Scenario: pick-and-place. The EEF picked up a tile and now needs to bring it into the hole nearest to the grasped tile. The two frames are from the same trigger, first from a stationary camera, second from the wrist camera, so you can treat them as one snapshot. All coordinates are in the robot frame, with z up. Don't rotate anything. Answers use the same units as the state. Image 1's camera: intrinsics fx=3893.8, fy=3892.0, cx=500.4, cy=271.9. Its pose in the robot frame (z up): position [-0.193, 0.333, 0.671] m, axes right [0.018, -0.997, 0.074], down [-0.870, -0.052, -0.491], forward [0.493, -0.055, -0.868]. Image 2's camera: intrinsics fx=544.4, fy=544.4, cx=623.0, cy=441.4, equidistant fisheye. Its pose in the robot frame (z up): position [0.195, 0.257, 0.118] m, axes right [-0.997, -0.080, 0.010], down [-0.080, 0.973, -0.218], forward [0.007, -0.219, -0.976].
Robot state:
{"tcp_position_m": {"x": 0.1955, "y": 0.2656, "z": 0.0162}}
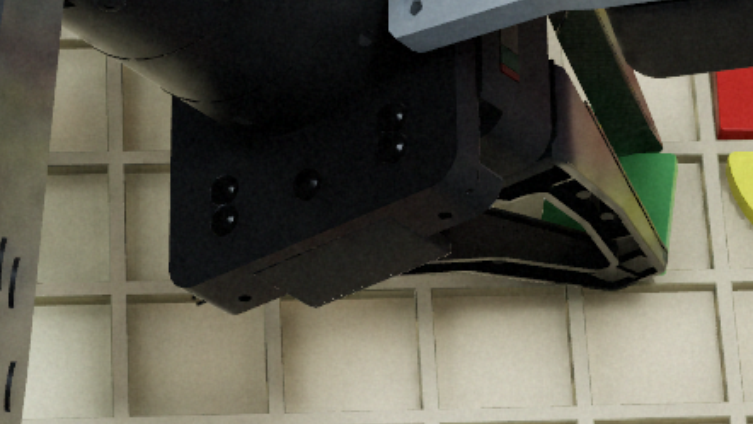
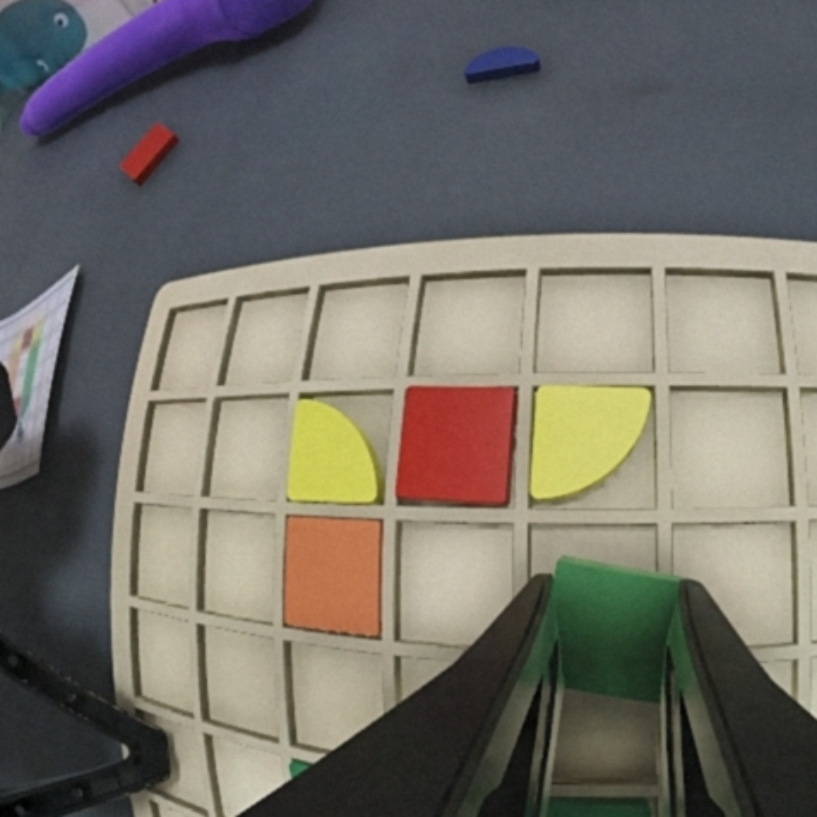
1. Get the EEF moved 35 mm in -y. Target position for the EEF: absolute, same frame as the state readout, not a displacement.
{"x": 0.1955, "y": 0.2306, "z": 0.0162}
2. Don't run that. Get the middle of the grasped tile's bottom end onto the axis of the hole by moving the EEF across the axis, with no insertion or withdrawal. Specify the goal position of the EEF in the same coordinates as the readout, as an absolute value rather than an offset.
{"x": 0.2004, "y": 0.2586, "z": 0.0162}
